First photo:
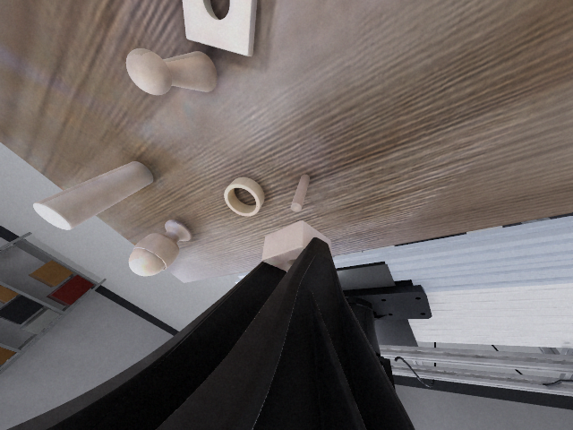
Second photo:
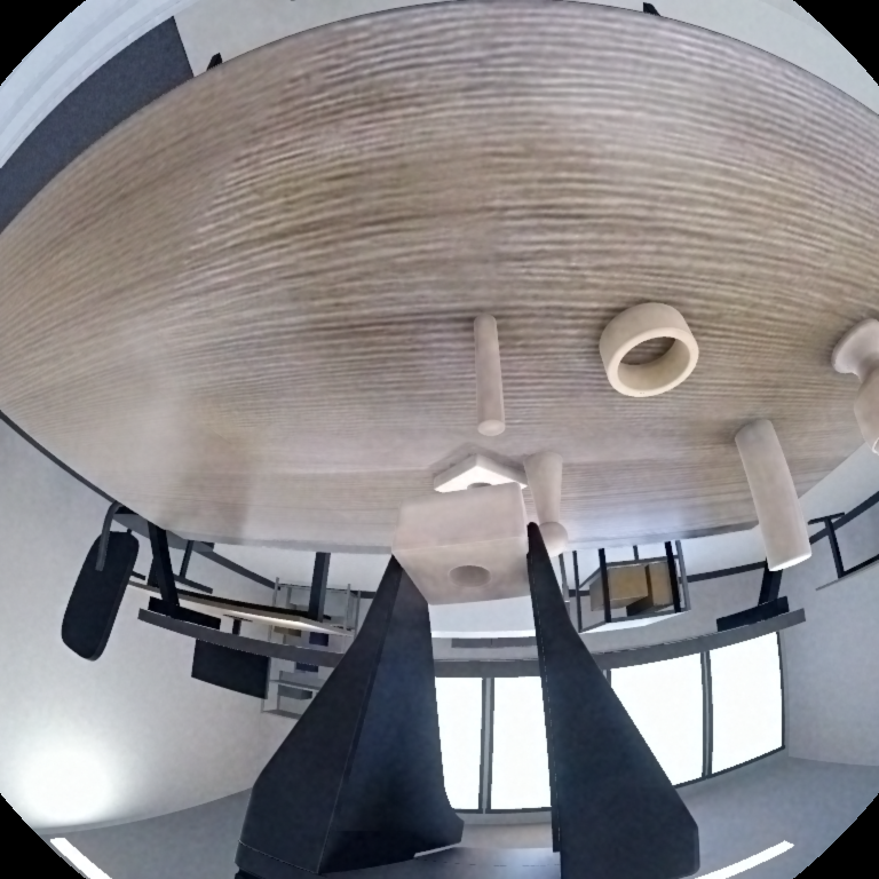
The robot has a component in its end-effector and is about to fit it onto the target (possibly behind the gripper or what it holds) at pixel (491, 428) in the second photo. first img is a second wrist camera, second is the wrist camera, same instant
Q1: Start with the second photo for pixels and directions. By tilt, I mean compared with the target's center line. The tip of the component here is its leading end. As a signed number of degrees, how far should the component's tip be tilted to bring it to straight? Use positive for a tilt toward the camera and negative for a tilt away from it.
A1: +18°
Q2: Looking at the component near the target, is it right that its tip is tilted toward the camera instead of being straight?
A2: No
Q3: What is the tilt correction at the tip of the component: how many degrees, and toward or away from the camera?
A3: 18° toward the camera
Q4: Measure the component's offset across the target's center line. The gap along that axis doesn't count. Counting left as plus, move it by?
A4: -6.3 mm
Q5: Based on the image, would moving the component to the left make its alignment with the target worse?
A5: Yes
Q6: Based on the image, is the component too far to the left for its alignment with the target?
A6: Yes
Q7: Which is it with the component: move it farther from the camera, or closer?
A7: Move it farther from the camera, 2.9 mm.
